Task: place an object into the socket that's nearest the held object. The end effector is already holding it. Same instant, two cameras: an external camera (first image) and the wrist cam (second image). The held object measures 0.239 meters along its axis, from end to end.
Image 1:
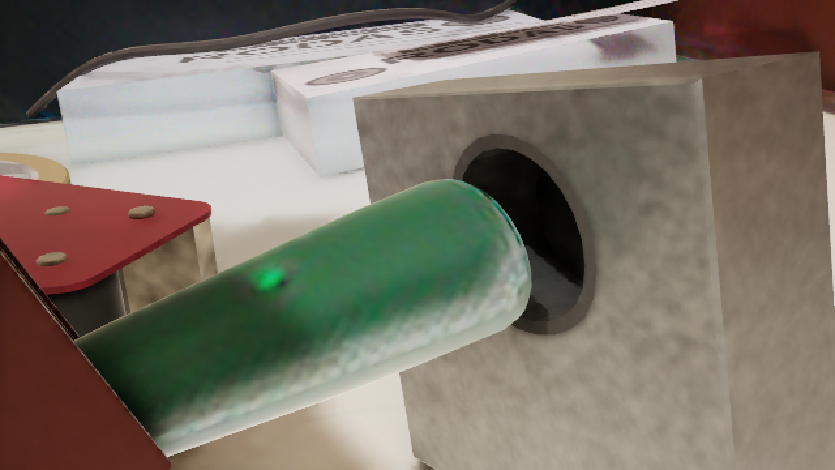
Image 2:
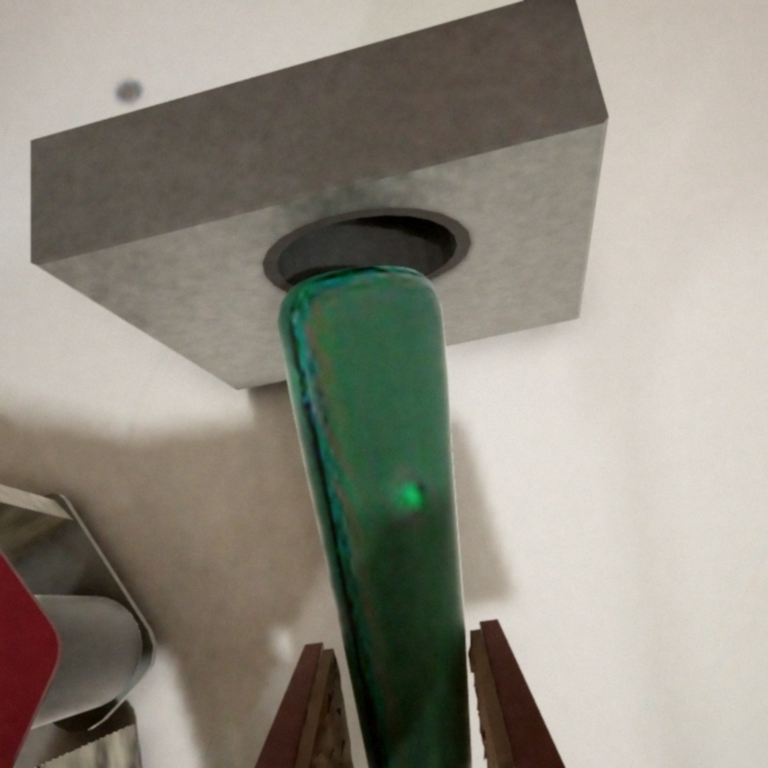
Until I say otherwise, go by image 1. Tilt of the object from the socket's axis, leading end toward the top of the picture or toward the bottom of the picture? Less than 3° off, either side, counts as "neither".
Up
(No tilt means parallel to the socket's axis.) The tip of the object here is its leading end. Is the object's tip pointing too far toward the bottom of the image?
No
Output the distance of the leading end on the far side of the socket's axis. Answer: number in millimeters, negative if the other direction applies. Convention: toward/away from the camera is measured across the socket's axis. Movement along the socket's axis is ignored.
3.6
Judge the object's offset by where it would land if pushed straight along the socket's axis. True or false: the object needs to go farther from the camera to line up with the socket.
False
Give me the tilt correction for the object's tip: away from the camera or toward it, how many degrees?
Away from the camera, 3°
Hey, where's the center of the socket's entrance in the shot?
(516, 236)
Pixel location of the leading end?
(485, 247)
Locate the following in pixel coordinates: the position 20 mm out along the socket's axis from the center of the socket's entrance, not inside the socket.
(423, 265)
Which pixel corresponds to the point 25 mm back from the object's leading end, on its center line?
(366, 297)
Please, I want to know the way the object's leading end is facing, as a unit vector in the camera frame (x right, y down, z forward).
[0.83, -0.33, 0.45]
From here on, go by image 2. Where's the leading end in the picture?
(355, 286)
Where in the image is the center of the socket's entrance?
(367, 258)
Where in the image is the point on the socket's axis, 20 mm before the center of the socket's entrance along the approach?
(382, 354)
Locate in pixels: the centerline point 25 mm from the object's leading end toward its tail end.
(373, 411)
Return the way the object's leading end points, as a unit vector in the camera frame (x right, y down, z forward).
[-0.14, -0.97, 0.20]
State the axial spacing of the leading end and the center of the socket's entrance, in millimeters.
4.7 mm
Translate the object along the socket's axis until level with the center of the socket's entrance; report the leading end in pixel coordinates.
(352, 265)
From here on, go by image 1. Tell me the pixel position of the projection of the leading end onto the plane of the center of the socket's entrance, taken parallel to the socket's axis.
(505, 241)
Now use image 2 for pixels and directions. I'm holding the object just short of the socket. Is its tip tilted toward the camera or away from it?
Toward the camera.
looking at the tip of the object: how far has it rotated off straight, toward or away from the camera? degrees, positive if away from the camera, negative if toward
-5°
